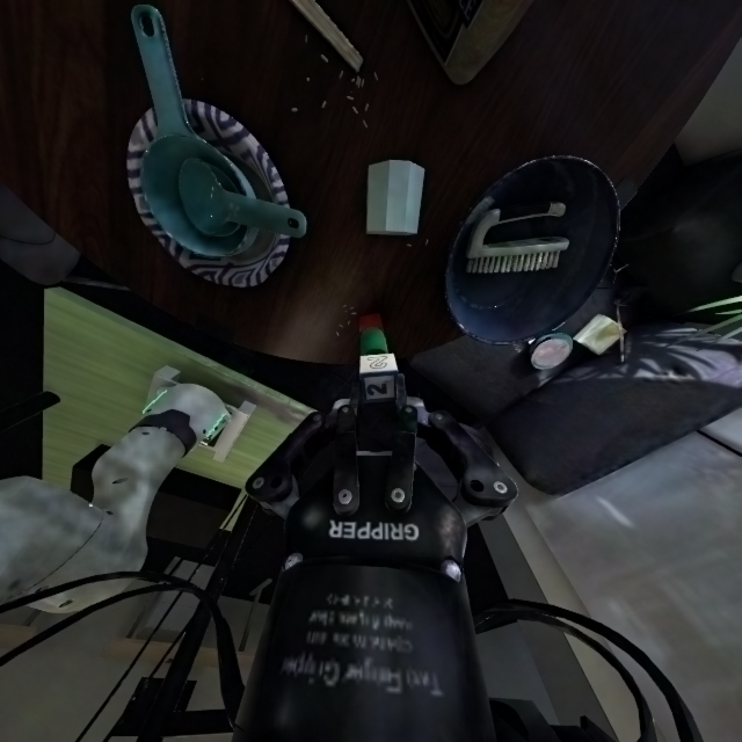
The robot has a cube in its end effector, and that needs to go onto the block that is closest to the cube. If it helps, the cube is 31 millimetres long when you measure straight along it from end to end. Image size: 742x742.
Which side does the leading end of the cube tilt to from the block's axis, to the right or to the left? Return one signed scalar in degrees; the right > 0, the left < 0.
+1

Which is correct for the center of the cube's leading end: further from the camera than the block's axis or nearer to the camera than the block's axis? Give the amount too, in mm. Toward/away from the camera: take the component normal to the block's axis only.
Further, 1.6 mm

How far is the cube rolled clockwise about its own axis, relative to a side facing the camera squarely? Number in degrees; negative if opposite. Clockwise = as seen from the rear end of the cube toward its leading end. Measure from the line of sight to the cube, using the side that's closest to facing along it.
+1

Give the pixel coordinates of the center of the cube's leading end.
[378, 368]

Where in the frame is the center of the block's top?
[375, 361]

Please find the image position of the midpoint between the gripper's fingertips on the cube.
[379, 383]

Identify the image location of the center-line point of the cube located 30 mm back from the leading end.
[379, 387]

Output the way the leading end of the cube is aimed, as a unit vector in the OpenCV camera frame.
[-0.02, -0.51, 0.86]

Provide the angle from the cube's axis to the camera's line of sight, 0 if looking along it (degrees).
31°

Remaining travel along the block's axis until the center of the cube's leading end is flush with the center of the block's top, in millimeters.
12.2 mm

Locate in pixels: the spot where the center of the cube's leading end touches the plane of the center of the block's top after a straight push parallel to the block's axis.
[377, 362]
